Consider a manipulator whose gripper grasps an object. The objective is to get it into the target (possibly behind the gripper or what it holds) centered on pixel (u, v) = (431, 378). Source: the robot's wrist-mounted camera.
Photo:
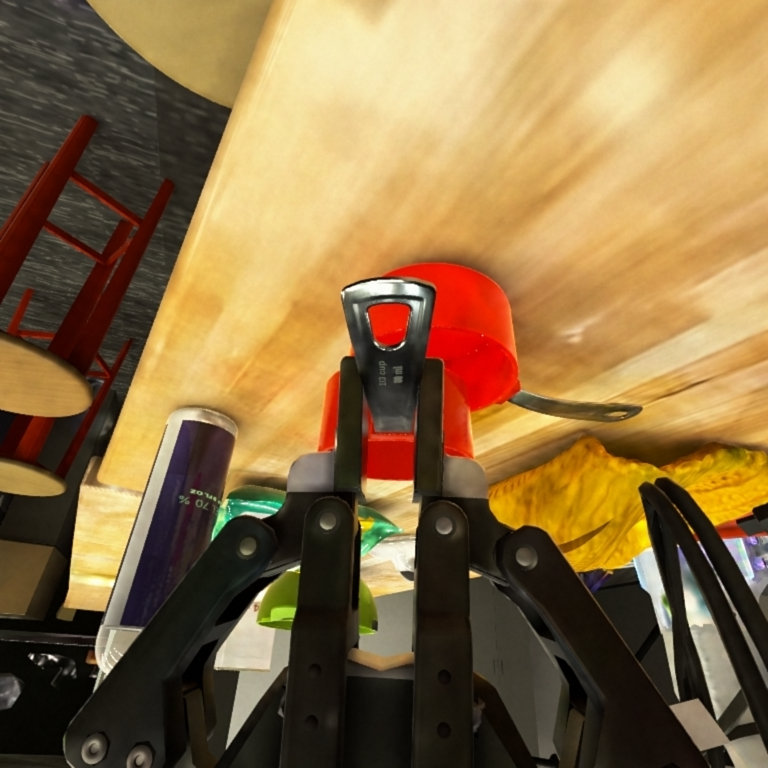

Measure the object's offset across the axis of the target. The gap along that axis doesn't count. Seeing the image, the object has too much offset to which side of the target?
The left
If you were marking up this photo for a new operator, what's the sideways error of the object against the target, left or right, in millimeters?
Left, 15 mm
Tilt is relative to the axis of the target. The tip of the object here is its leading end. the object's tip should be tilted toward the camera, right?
no
